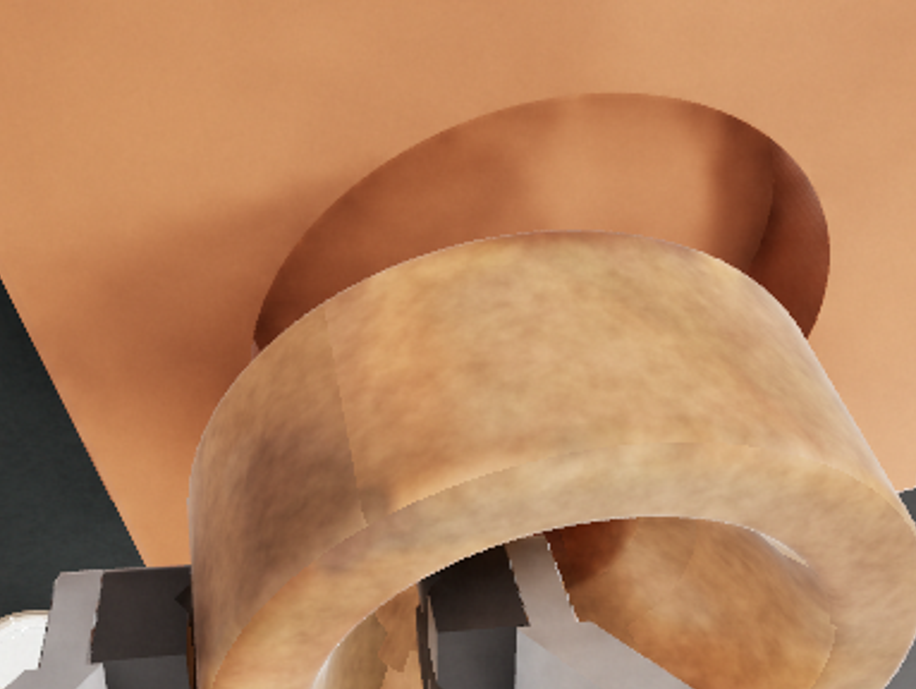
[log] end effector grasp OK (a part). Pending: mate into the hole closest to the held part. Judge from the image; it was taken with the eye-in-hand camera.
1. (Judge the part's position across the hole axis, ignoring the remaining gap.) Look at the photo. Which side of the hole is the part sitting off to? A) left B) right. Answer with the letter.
A
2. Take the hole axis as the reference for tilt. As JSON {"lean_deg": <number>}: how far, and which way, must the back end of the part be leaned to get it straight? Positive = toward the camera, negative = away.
{"lean_deg": -2}
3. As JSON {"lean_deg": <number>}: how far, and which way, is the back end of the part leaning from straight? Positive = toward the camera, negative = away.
{"lean_deg": 2}
